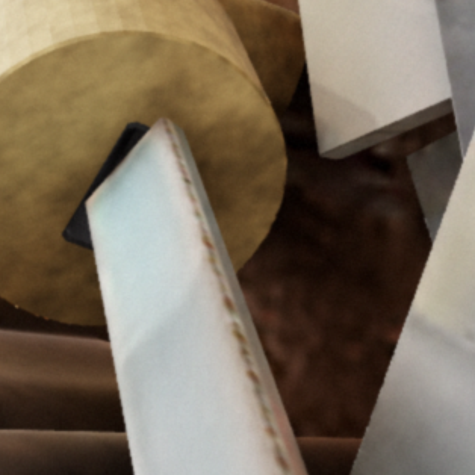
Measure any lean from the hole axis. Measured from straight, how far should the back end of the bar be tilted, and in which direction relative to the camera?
5°, away from the camera

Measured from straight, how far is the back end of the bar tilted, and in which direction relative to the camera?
5°, toward the camera

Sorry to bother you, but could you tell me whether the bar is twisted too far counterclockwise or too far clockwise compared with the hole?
Clockwise

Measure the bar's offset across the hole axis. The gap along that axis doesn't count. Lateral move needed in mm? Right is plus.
-3.4 mm

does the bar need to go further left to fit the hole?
yes

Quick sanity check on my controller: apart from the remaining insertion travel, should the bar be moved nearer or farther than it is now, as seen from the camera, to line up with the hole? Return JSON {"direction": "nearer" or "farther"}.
{"direction": "farther"}
